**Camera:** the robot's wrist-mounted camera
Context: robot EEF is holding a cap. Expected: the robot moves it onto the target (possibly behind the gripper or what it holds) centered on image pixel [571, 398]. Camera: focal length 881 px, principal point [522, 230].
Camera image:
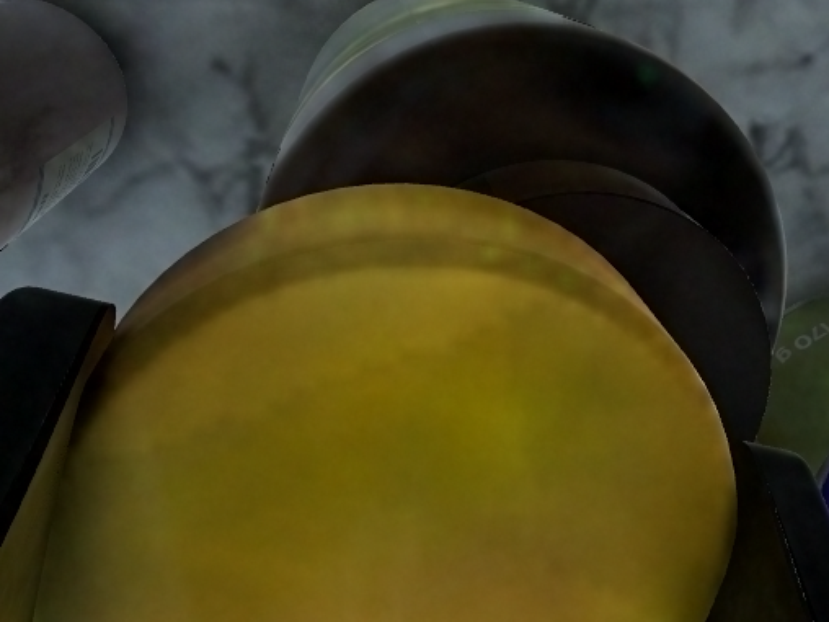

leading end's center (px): [396, 470]
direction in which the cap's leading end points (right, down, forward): [-0.18, -0.31, 0.93]
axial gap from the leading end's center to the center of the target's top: 16.2 mm
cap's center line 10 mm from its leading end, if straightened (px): [401, 539]
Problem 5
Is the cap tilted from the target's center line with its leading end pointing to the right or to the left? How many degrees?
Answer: 0°
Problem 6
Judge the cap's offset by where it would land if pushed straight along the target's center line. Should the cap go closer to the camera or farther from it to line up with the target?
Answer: Farther
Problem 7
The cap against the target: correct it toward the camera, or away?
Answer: away
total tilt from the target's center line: 1°
